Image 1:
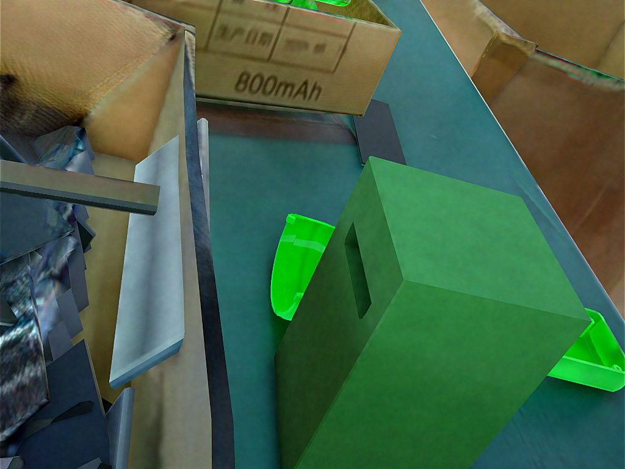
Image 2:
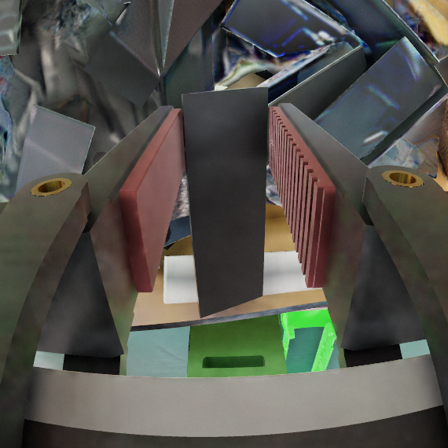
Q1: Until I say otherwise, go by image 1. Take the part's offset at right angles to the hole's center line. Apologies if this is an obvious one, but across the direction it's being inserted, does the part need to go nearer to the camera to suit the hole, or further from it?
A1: further
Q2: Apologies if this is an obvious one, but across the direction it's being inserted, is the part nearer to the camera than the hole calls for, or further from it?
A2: nearer
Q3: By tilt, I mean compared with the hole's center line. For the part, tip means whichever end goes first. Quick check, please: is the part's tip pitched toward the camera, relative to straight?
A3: Yes
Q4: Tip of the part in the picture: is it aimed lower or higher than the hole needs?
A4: higher
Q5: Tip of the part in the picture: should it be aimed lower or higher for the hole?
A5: lower
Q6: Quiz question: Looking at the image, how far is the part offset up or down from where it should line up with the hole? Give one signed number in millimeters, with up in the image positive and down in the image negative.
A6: +6.3 mm
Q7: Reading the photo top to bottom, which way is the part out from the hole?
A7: Toward the top
